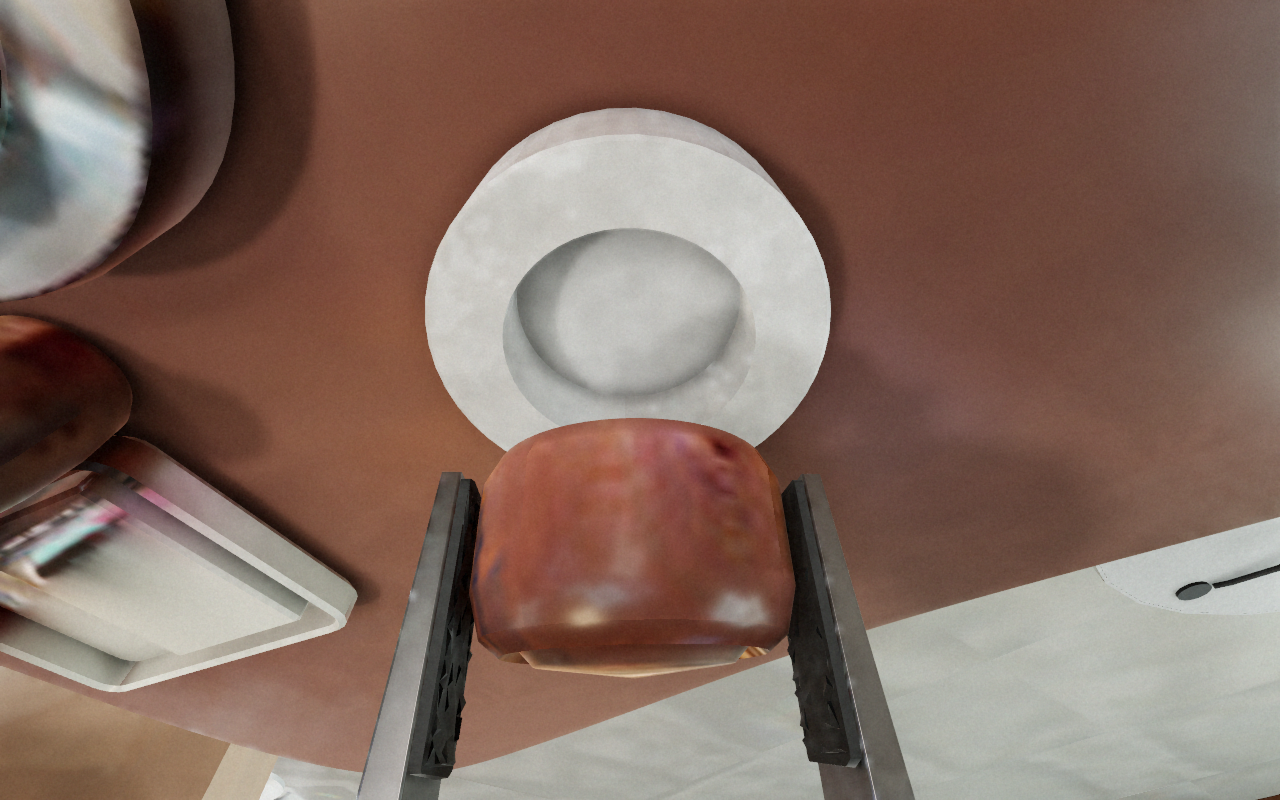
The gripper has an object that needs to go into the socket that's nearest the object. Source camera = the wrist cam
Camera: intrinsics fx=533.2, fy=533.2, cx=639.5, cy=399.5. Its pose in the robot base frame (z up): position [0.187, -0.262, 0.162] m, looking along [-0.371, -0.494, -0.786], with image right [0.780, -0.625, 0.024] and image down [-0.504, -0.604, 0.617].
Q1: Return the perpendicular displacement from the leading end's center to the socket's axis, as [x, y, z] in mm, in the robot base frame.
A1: [6.2, 7.5, 0.0]

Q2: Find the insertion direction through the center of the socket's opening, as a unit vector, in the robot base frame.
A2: [0.00, 0.00, -1.00]

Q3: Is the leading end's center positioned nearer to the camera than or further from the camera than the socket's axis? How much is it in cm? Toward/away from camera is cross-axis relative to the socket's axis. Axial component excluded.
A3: Further, 0.97 cm

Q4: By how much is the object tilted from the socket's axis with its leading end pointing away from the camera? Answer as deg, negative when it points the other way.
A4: -22

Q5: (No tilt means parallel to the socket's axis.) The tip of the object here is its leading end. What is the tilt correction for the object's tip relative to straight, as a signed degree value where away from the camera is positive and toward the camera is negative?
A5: +22°

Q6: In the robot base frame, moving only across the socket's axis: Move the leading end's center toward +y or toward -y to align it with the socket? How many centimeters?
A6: +y, 0.75 cm
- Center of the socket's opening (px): (629, 351)
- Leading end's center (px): (631, 478)
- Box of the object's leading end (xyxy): [494, 416, 765, 518]
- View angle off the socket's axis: 33°
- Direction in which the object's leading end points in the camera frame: [-0.02, -0.87, 0.50]
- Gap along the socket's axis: 4.09 cm
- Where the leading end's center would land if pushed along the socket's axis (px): (629, 378)
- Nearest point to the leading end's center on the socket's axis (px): (631, 449)
